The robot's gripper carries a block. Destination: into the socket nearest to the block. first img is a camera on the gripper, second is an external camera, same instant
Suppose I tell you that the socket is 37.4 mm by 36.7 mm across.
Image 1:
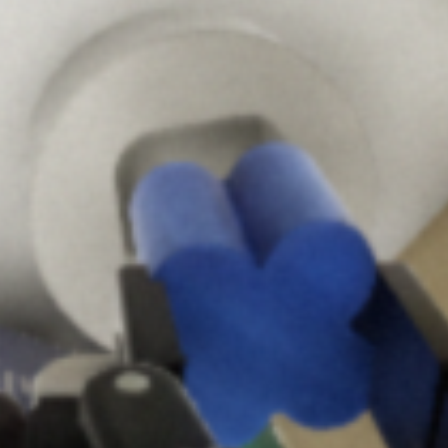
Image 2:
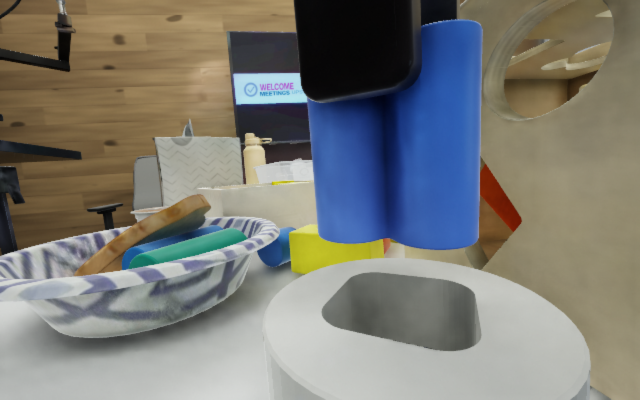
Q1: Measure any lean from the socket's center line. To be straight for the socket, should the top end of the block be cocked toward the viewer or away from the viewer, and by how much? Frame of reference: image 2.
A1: Away from the viewer, 5°
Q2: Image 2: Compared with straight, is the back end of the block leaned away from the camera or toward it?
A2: Toward the camera
